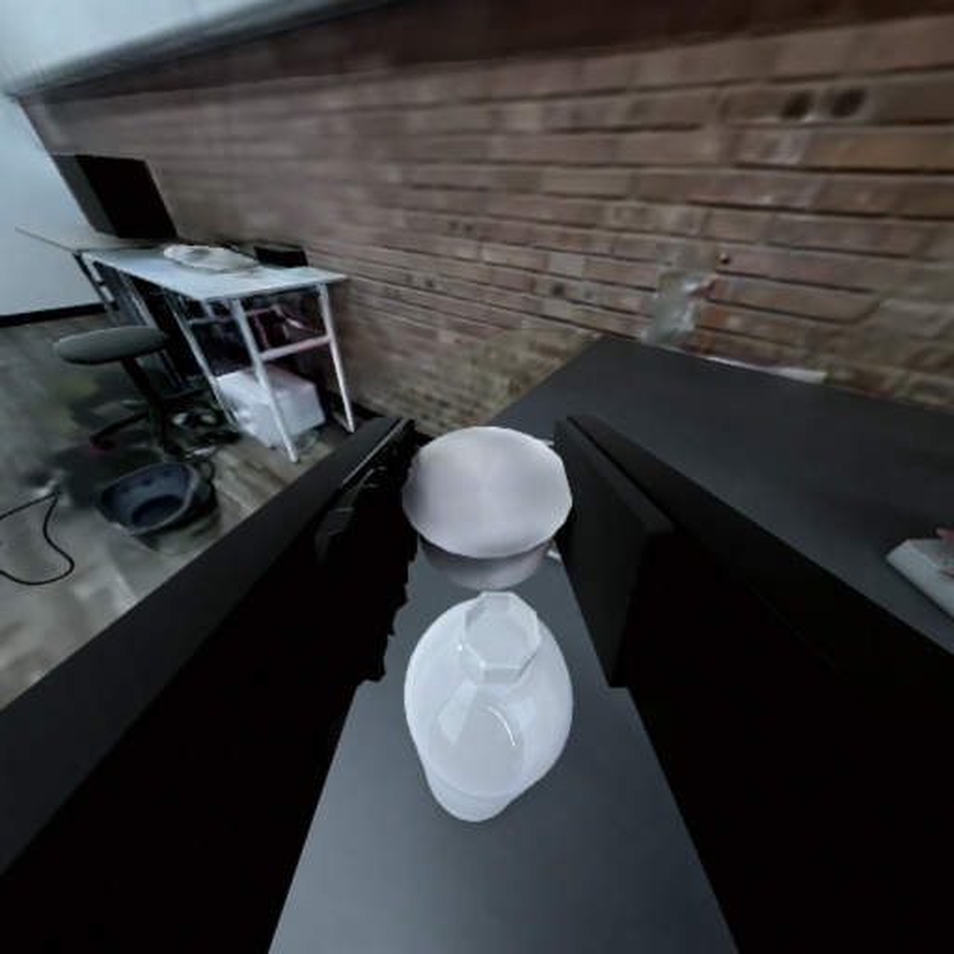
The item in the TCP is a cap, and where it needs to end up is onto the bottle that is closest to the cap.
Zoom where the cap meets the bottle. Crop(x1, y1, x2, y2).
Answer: crop(300, 380, 610, 690)
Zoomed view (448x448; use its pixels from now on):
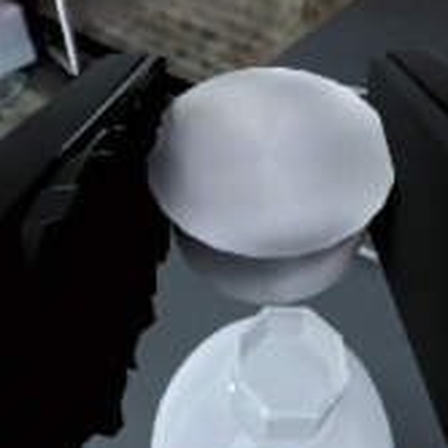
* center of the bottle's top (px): (290, 357)
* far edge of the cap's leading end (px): (282, 142)
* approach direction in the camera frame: [-0.05, 0.76, 0.65]
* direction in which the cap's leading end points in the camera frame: [0.01, 0.67, 0.74]
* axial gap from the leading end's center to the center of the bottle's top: 44 mm
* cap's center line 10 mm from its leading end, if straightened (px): (273, 168)
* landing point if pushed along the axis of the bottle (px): (255, 340)
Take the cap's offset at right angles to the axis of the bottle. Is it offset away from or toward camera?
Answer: Away
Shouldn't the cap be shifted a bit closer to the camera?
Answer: Yes
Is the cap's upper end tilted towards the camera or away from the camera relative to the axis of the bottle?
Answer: towards
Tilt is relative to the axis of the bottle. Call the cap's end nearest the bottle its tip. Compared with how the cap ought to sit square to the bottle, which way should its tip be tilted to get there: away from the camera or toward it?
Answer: Toward it
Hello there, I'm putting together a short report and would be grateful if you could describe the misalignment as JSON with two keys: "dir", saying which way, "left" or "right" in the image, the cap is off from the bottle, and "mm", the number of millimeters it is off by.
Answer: {"dir": "left", "mm": 8}
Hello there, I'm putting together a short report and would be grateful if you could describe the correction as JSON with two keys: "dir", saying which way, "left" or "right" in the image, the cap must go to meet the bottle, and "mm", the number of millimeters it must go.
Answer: {"dir": "right", "mm": 8}
